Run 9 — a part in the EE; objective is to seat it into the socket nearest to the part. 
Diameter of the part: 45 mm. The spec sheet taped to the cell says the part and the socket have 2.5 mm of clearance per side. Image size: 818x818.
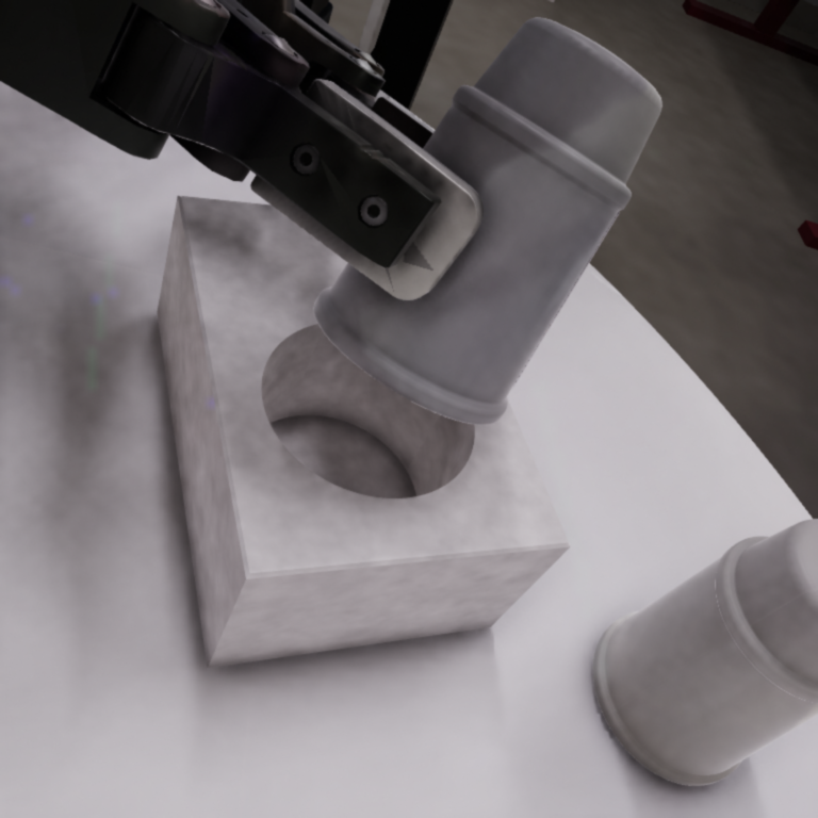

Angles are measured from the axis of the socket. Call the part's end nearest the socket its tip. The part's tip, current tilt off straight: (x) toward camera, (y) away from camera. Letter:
x
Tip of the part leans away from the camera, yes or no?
No
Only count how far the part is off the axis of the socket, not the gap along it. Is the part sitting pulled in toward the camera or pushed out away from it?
Pulled in toward the camera, 1.6 mm.
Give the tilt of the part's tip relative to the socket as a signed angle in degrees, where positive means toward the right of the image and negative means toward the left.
-3°
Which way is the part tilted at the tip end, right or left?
Left
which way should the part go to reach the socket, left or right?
left
